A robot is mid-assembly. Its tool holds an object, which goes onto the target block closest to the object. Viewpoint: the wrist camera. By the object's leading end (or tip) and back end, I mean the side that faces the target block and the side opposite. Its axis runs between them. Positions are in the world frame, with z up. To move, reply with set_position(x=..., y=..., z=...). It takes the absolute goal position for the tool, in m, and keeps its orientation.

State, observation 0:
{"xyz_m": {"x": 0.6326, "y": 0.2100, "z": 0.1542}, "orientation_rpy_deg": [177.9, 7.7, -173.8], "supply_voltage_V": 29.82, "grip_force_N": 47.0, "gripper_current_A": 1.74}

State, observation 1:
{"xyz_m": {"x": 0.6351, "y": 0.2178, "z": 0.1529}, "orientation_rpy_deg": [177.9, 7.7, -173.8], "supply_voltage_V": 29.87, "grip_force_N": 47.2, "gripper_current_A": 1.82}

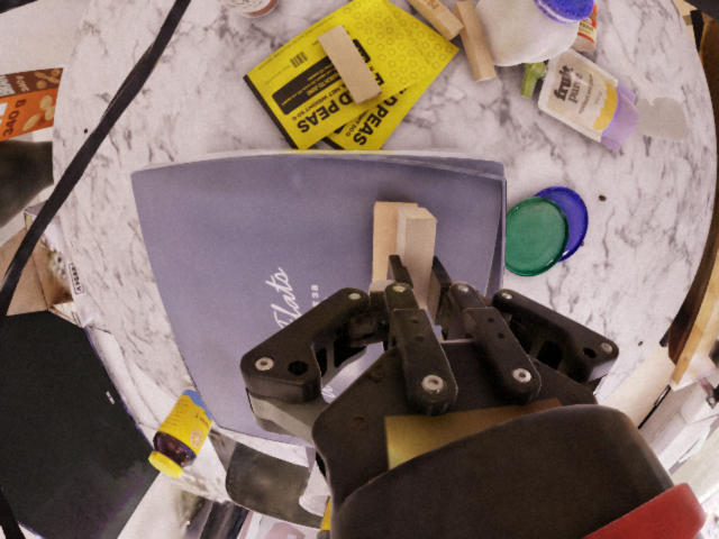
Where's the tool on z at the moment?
0.1529
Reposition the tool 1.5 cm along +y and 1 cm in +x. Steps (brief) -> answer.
Now at {"x": 0.6351, "y": 0.2178, "z": 0.1529}
Move by {"x": 0.0100, "y": 0.0150, "z": 0.0000}
x: 0.6351 + 0.0100 = 0.6451
y: 0.2178 + 0.0150 = 0.2328
z: 0.1529 + 0.0000 = 0.1529
=> set_position(x=0.6451, y=0.2328, z=0.1529)
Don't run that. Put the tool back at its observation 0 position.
set_position(x=0.6326, y=0.2100, z=0.1542)
